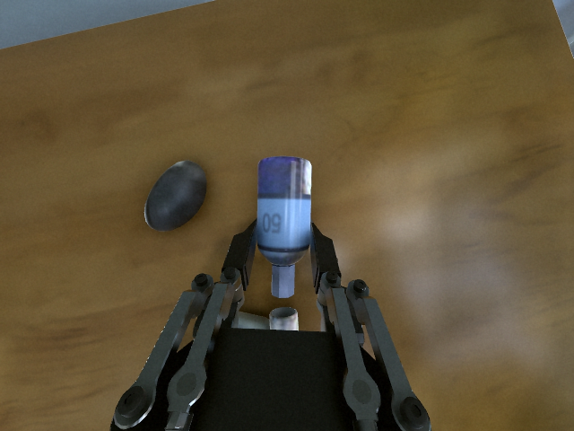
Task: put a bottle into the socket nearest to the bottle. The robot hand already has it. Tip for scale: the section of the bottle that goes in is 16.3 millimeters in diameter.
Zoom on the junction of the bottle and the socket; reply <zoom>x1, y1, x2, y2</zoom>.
<zoom>170, 200, 350, 380</zoom>
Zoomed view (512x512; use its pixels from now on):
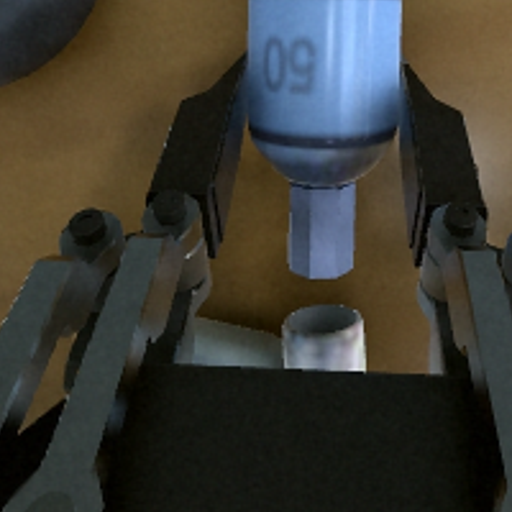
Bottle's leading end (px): [320, 263]
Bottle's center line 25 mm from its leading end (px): [322, 169]
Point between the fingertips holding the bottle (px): [324, 52]
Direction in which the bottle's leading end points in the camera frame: [-0.02, 1.00, 0.06]
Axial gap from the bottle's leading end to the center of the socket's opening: 18 mm
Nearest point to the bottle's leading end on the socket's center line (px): [319, 252]
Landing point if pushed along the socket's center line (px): [323, 334]
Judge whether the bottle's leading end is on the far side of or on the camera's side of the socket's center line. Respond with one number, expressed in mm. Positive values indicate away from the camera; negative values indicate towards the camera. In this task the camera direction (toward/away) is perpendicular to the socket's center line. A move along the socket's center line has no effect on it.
-10
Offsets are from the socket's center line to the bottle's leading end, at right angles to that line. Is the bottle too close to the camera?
Yes.
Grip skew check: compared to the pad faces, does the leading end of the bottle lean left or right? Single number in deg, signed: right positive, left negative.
1
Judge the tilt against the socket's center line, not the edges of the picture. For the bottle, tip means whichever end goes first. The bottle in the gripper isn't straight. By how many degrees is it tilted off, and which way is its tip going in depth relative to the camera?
7°, tip away from the camera
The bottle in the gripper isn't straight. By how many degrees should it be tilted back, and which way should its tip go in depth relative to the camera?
7°, tip toward the camera
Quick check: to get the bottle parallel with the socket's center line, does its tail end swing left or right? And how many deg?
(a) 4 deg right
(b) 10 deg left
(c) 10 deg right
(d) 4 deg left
d
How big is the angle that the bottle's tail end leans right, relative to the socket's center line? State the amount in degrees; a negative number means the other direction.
4
